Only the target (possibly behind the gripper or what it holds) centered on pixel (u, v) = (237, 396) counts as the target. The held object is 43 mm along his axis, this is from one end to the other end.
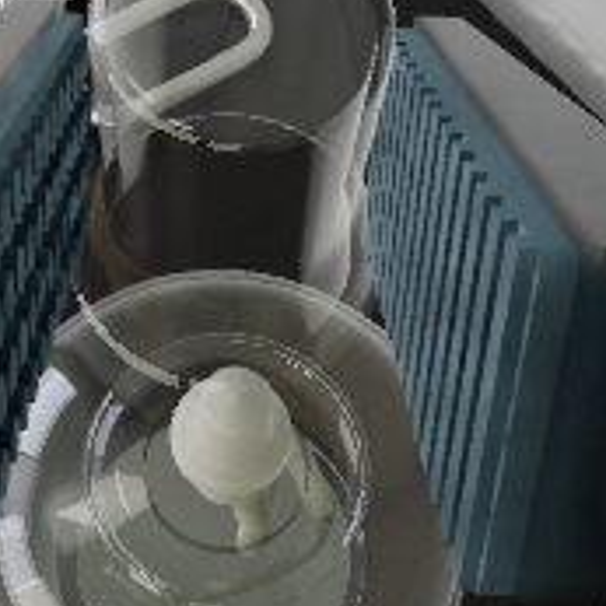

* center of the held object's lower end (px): (227, 250)
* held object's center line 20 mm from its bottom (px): (233, 152)
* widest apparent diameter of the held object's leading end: 315 px
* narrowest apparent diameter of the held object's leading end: 280 px
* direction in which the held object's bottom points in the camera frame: [-0.02, 0.36, 0.93]
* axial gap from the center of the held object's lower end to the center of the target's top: 0.0313 m
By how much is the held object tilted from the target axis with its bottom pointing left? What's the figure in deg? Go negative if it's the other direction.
-1
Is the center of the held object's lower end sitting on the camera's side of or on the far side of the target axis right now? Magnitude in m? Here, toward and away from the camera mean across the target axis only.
0.0058 m to the far side
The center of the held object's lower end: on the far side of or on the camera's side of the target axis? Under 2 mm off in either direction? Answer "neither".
far side
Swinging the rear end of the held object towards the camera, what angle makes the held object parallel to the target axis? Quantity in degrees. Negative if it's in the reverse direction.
1
